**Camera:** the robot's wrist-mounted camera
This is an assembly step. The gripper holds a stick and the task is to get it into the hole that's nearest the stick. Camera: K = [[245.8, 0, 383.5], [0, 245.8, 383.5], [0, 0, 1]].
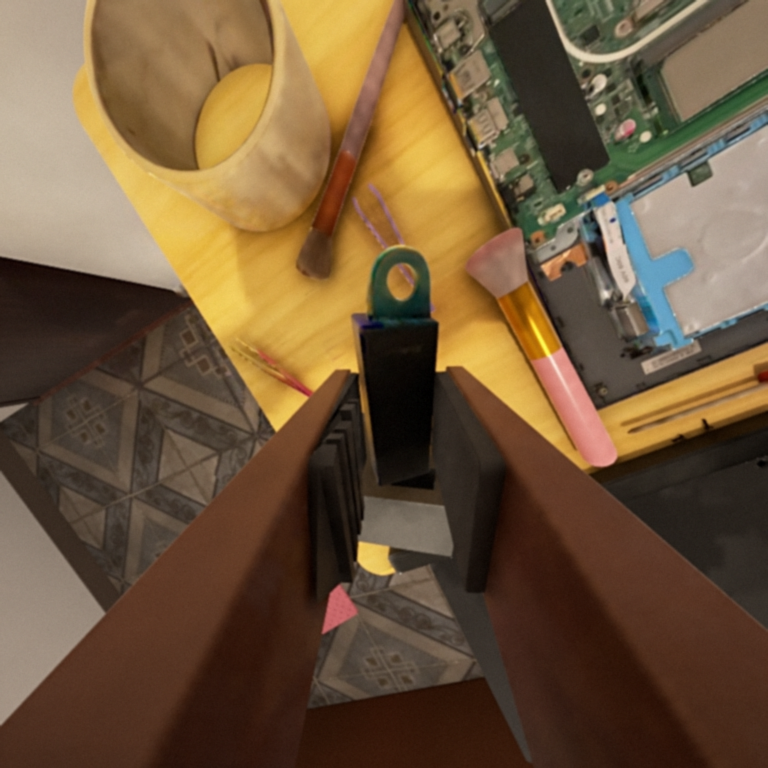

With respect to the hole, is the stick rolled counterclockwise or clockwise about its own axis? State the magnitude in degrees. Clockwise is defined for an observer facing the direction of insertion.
Counterclockwise, 26 deg
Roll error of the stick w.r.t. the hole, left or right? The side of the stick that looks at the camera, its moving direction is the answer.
Right
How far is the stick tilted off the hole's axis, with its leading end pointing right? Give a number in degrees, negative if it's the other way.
0
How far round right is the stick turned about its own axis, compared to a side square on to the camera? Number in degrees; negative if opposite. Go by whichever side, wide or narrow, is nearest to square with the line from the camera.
19
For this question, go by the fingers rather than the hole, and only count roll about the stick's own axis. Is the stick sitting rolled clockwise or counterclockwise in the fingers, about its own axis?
Counterclockwise
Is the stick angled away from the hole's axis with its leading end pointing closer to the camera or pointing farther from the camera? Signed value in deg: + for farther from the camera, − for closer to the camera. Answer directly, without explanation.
0
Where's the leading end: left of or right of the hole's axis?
Left
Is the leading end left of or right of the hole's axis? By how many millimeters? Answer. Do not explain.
Left, 3.9 mm
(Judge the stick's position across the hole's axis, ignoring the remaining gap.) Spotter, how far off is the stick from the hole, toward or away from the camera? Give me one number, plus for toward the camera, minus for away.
+6.3 mm
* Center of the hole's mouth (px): [411, 476]
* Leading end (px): [400, 469]
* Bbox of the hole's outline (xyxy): [385, 463, 435, 490]
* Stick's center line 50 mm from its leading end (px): [398, 333]
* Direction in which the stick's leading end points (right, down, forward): [0.05, 0.83, 0.55]
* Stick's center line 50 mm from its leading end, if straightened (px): [396, 332]
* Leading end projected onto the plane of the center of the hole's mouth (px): [401, 490]
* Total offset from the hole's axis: 7.4 mm
